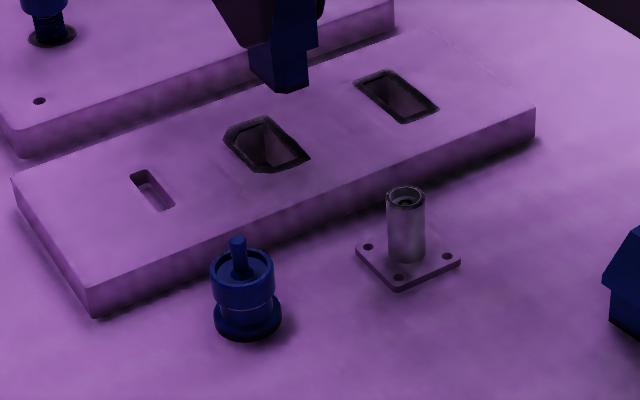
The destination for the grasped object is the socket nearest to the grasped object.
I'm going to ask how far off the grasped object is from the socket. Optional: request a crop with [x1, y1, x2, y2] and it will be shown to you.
[190, 0, 390, 200]
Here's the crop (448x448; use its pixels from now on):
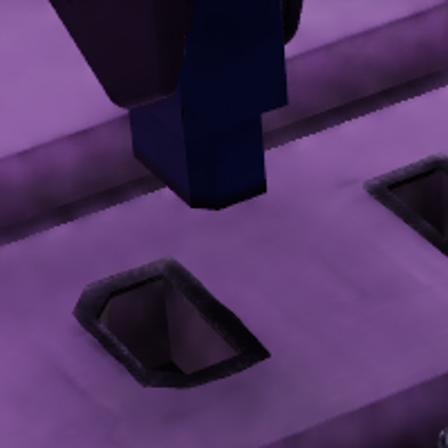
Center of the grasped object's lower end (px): (195, 170)
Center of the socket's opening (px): (161, 327)
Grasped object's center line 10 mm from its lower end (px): (186, 85)
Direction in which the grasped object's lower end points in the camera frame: [0.06, 0.80, 0.60]
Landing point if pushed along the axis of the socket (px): (208, 293)
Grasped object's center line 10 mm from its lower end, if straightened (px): (186, 86)
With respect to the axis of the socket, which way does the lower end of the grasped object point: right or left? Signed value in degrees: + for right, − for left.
0
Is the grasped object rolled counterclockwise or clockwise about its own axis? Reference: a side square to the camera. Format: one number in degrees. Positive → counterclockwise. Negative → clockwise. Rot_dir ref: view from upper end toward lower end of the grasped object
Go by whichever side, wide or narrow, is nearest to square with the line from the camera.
26
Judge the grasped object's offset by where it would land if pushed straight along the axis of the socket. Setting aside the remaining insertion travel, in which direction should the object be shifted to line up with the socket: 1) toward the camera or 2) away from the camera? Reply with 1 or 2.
1
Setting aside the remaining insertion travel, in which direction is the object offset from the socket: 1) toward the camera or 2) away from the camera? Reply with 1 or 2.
2
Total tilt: 0°
